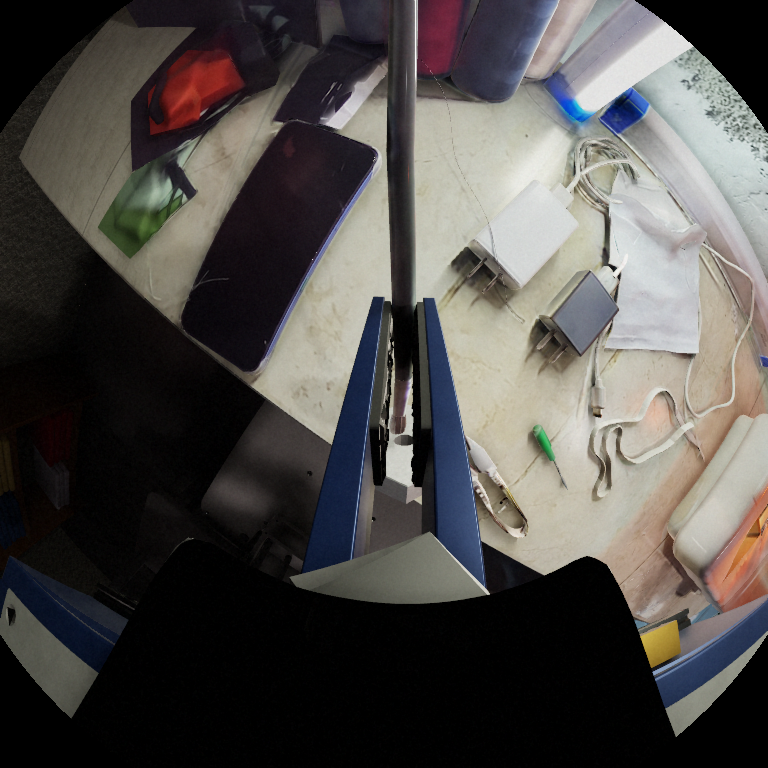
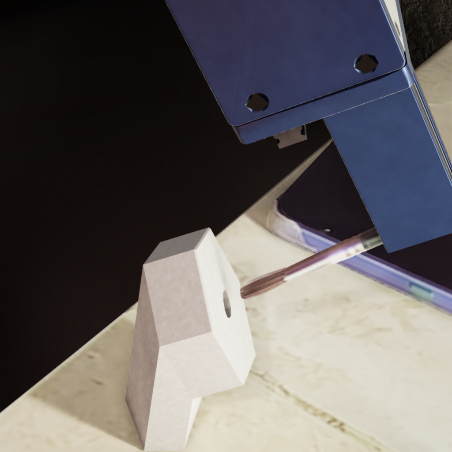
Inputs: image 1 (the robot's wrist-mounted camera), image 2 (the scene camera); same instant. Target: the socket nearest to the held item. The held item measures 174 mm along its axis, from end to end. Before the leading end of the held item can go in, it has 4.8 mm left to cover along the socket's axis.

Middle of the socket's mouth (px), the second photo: (227, 304)
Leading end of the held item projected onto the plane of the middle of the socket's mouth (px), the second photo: (227, 297)
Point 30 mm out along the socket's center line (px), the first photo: (407, 398)
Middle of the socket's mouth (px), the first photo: (404, 440)
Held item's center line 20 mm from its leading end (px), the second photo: (294, 270)
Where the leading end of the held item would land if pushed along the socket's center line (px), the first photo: (397, 439)
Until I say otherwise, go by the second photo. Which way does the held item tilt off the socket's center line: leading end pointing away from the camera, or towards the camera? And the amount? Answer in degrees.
6° away
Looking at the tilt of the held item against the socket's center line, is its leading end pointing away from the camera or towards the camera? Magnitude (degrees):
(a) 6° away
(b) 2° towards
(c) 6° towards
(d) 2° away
a
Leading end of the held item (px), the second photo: (241, 293)
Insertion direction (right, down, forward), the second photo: [-0.93, 0.28, 0.23]
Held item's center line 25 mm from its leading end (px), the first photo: (398, 404)
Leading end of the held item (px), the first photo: (397, 433)
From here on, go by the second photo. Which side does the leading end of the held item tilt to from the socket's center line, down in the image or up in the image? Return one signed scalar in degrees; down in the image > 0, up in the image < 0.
6
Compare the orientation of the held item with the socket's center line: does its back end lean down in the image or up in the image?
Up
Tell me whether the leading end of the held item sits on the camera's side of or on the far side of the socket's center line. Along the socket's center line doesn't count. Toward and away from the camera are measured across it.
Far side
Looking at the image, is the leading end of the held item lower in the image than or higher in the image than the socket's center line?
Higher
